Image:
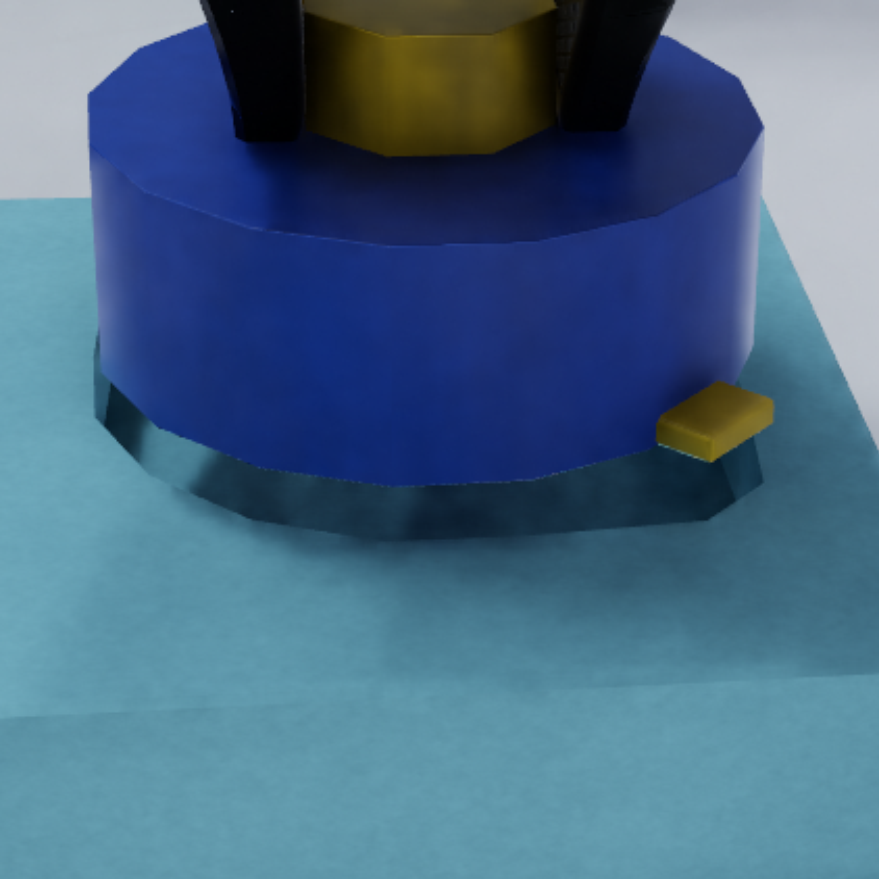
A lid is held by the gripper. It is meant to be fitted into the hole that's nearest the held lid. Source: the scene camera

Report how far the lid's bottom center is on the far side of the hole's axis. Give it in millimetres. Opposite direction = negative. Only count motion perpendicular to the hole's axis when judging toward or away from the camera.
-5.1
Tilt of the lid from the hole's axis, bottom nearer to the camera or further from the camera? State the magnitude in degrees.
Nearer, 1 degree
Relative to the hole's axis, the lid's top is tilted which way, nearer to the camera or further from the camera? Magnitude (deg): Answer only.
Further, 1 degree
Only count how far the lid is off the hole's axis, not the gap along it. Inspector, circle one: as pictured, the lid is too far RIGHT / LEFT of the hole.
Right
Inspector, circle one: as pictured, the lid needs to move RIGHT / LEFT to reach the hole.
Left
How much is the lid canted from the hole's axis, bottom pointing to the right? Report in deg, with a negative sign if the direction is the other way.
1
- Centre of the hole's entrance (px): (420, 376)
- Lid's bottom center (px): (427, 333)
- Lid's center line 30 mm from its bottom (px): (427, 77)
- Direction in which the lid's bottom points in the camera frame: [-0.05, 0.88, 0.48]
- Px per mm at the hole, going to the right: 8.9
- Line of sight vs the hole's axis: 62 degrees
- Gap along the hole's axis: 8.0 mm
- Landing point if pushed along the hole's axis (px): (426, 398)
